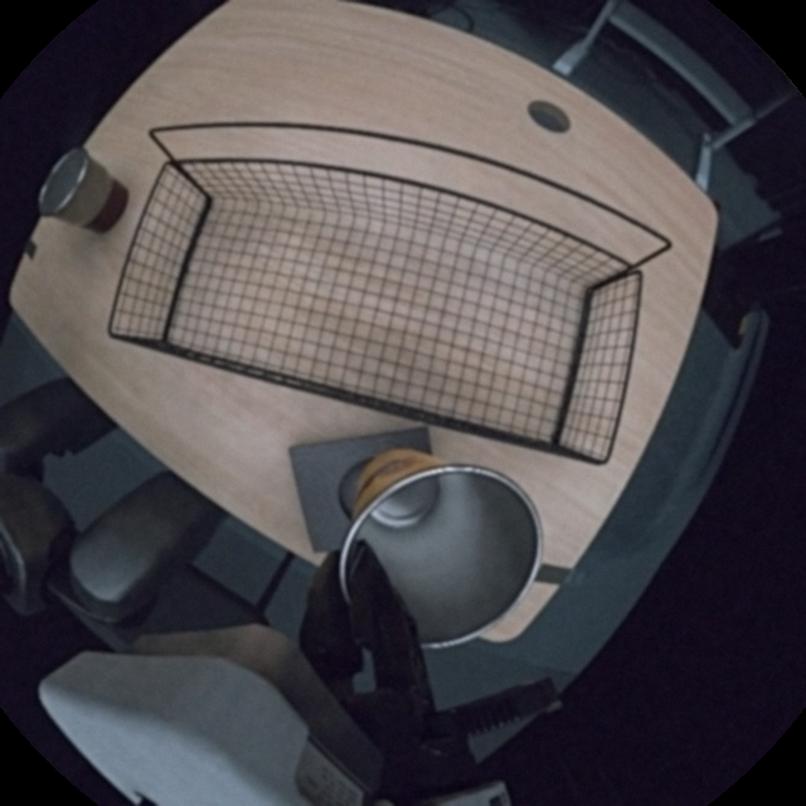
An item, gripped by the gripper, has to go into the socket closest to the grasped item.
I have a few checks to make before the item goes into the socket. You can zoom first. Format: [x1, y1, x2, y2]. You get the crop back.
[220, 390, 500, 670]
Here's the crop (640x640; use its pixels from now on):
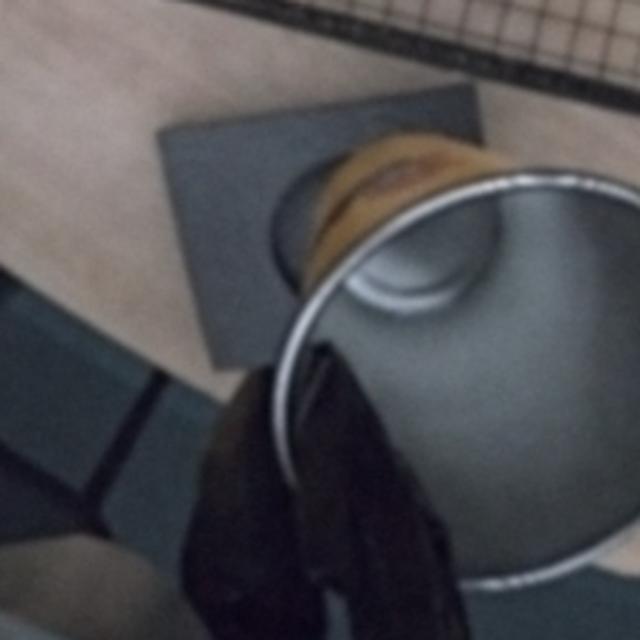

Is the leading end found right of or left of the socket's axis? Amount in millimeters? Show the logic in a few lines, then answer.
Leading end at [413, 228], socket at [361, 242]
Gap along the axis ≈ 24.9 mm
Pushed straight in, it lands at [411, 206]
Its miss has a component of 48.8 px right
Scale that way ≈ 3.0 px/mm
Offset = 48.8 / 3.0 = 16.3 mm
Answer: Right, 16.3 mm

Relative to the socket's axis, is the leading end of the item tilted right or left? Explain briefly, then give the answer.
Leading end at [413, 228]
50 mm back along its center line: [447, 286]
If it were straight, that would be at [418, 291]
The difference has a component of 29.6 px right
At about 4.14 px/mm, that's 29.6 / 4.14 = 7.1 mm
Its rear end leans asin(7.1 / 50) = 8° that way, so its leading end points left
Answer: Left

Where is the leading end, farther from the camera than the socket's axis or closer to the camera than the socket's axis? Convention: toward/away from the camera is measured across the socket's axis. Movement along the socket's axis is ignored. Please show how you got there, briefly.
Leading end at [413, 228], socket at [361, 242]
Gap along the axis ≈ 24.9 mm
Pushed straight in, it lands at [411, 206]
Its miss has a component of 37.6 px closer to the camera
Scale that way ≈ 2.84 px/mm
Offset = 37.6 / 2.84 = 13.2 mm
Answer: Closer

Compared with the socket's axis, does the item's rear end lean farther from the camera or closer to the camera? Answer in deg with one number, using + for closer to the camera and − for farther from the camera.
+1
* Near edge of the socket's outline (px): [363, 152]
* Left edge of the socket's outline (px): [269, 237]
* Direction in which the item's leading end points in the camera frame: [-0.17, -0.04, 0.98]
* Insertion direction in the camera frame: [-0.03, -0.06, 1.00]
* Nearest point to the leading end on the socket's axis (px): [358, 268]
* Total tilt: 8 degrees
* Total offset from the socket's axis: 21.0 mm
